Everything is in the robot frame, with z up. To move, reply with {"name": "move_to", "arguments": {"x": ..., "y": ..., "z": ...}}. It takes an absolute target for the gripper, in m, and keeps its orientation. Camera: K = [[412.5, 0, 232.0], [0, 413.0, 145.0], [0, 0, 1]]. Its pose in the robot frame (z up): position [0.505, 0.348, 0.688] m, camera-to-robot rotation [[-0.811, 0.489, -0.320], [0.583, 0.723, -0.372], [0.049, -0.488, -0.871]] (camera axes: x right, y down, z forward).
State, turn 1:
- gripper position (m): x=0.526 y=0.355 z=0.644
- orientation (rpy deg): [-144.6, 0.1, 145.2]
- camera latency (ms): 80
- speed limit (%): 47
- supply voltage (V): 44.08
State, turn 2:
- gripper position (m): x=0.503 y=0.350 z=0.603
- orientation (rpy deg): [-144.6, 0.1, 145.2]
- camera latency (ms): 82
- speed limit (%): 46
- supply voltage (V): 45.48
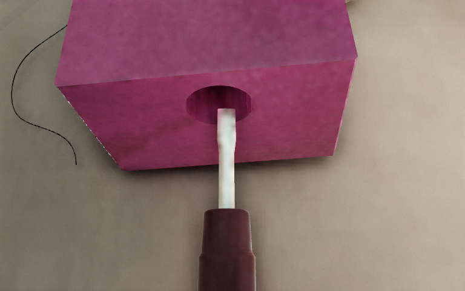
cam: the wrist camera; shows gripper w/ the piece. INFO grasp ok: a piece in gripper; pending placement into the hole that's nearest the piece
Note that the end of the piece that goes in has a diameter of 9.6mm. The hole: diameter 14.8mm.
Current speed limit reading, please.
46%
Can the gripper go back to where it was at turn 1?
{"name": "move_to", "arguments": {"x": 0.526, "y": 0.355, "z": 0.644}}
